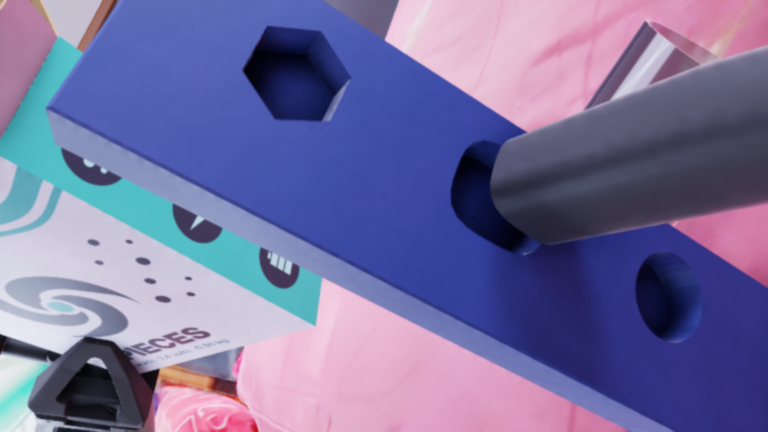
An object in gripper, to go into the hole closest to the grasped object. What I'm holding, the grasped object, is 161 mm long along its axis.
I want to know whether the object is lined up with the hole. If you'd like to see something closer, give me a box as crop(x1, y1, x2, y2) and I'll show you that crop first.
crop(250, 0, 680, 430)
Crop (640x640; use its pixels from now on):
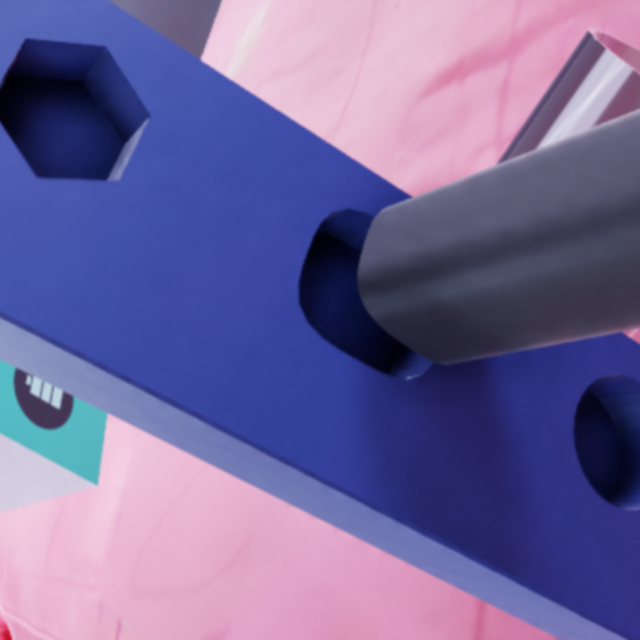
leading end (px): (416, 287)
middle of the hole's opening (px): (378, 293)
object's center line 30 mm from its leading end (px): (589, 236)
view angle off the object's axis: 48°
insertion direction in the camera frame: [-0.40, 0.20, 0.89]
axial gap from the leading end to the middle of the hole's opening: 4 mm
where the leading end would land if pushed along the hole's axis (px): (402, 292)
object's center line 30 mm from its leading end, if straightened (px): (564, 232)
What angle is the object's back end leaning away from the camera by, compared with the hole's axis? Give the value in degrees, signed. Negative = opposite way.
8
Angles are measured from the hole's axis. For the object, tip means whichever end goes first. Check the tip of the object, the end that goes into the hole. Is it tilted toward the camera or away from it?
Toward the camera
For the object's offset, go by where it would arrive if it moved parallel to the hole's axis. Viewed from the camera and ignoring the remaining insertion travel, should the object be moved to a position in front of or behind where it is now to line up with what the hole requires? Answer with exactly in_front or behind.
in_front
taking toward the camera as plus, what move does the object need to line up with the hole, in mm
+4 mm
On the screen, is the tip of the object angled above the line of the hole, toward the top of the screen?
Yes
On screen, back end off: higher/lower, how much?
Lower, 3°
